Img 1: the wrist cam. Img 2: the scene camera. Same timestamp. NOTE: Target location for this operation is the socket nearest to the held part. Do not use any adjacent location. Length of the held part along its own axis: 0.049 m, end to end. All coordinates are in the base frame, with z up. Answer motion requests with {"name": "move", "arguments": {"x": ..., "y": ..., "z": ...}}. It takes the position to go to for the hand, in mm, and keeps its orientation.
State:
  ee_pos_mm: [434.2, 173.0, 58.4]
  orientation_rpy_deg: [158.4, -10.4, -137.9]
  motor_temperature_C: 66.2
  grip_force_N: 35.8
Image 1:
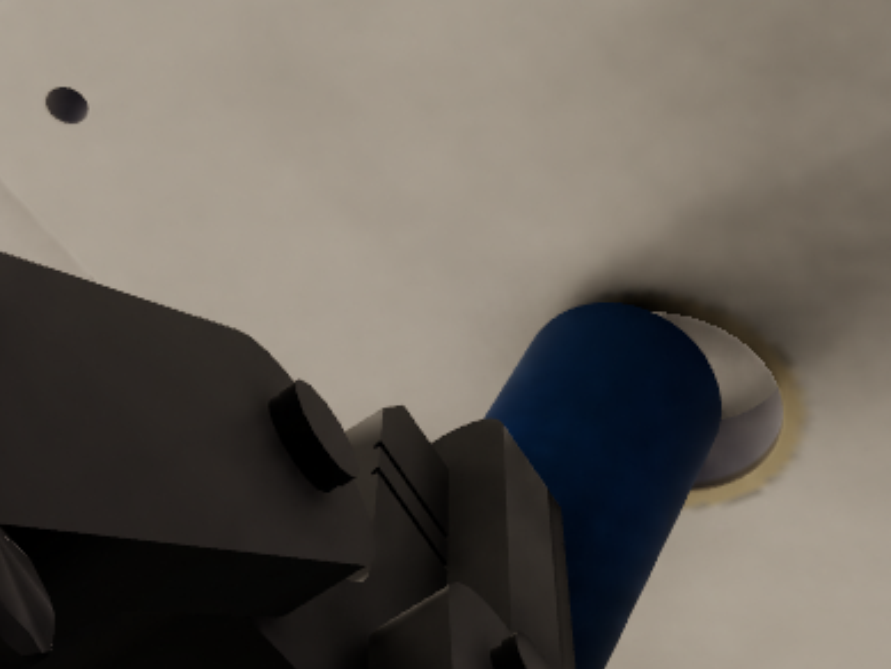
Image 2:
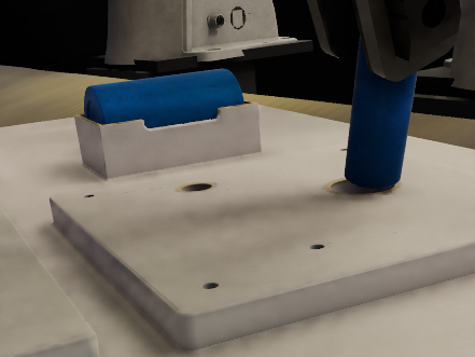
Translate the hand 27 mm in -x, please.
{"name": "move", "arguments": {"x": 407.2, "y": 173.0, "z": 58.4}}
